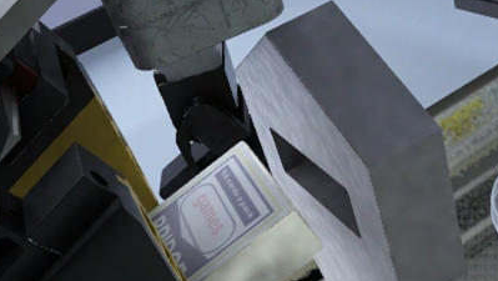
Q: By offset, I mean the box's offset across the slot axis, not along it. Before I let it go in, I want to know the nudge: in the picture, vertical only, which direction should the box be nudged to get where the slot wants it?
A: Down
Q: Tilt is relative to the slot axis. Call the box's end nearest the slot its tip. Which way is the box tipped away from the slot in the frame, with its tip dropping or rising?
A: rising
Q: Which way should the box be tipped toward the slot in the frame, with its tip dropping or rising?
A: dropping
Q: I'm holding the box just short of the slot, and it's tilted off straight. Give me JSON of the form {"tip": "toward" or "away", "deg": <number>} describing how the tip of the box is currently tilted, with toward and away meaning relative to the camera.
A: {"tip": "toward", "deg": 14}
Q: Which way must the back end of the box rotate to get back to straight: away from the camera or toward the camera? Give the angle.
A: Toward the camera, 14°
